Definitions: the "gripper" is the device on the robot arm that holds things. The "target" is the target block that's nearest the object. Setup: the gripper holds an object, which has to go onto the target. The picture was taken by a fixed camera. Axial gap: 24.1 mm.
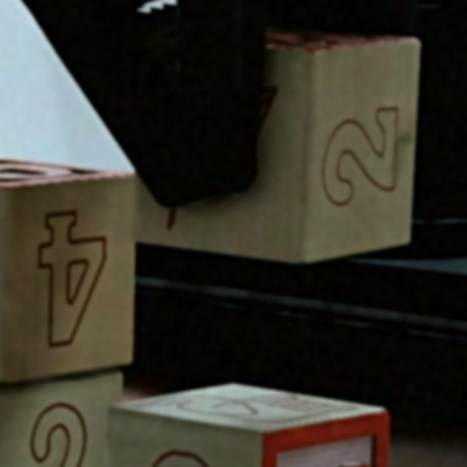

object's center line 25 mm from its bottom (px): (278, 70)
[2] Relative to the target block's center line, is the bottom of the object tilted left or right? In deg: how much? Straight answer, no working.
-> left, 1.0°
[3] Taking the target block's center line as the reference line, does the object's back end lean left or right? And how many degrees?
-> right, 1.0°
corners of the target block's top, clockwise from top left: (104, 403), (234, 382), (393, 407), (264, 431)
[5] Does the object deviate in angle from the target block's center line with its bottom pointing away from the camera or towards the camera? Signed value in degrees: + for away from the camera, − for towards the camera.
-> 0.8
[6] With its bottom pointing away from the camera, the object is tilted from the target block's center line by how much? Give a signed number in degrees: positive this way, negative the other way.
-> 0.8
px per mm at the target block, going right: 6.9
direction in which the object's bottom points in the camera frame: [-0.03, 0.98, 0.18]
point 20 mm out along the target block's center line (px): (252, 269)
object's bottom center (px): (271, 243)
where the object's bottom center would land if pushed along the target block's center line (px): (266, 408)
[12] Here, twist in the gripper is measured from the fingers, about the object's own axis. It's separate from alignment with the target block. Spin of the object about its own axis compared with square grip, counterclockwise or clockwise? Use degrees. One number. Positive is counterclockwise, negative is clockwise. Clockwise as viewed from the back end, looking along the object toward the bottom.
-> 5.1
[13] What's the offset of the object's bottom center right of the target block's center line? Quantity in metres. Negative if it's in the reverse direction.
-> 0.0026
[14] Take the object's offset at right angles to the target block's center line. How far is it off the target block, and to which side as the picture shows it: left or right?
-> 2.6 mm to the right
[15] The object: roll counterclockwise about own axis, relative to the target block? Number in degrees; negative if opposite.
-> 7.1
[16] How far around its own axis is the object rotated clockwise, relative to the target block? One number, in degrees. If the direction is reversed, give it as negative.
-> -7.1
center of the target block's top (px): (248, 405)
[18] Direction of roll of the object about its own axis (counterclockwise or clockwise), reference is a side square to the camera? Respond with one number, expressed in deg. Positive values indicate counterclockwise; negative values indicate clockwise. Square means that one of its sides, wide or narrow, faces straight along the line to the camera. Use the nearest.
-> -32.1
